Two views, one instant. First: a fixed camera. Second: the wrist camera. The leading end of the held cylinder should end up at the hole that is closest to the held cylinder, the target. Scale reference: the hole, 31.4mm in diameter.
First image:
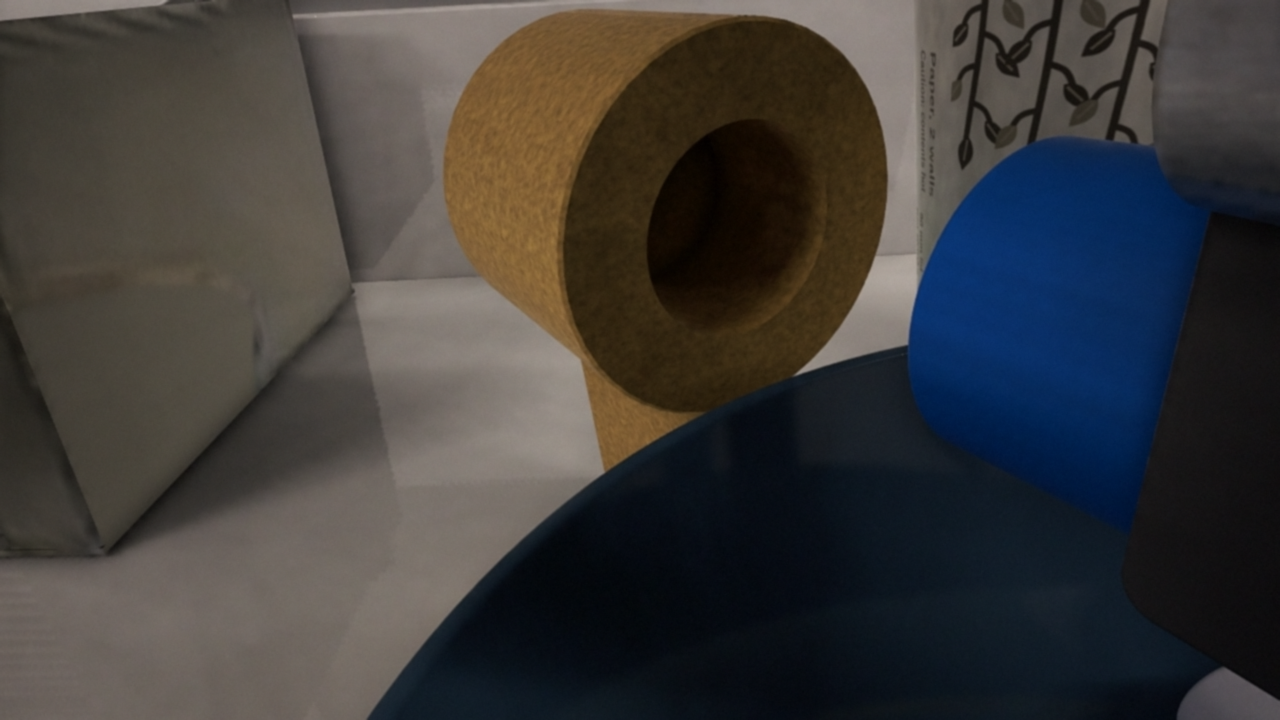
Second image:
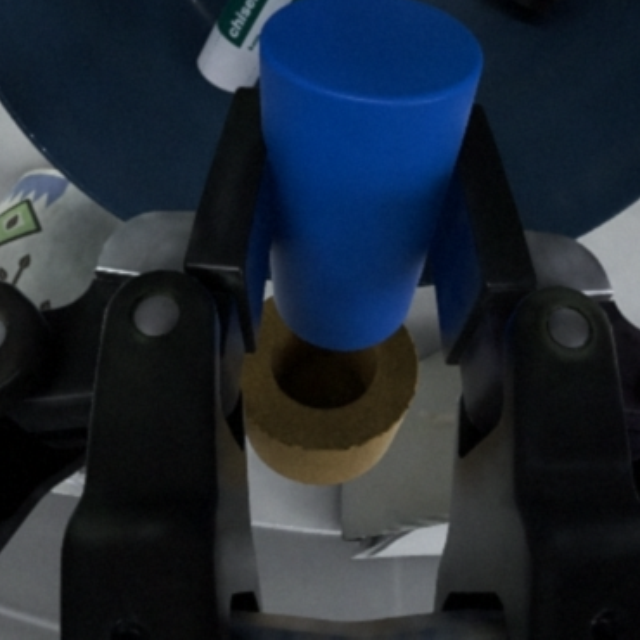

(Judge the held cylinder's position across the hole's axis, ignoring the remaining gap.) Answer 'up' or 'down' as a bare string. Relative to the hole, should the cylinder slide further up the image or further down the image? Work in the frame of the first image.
down
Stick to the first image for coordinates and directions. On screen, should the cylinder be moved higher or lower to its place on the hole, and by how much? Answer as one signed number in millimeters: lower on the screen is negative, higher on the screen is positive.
-3.9 mm
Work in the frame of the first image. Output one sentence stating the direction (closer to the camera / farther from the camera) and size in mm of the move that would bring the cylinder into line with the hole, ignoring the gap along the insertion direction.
Move it 4.8 mm farther from the camera.
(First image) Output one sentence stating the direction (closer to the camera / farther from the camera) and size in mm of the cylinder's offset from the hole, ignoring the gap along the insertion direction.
The cylinder is 4.8 mm closer to the camera.
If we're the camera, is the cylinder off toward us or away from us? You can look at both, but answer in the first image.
toward us
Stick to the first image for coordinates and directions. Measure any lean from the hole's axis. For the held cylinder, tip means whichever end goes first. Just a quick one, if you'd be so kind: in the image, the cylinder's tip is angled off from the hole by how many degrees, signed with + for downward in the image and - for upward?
+1.6°
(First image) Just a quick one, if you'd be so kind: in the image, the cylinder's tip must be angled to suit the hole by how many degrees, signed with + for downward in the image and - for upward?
-1.6°
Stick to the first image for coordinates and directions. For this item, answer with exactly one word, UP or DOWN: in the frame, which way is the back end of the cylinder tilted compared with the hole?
UP
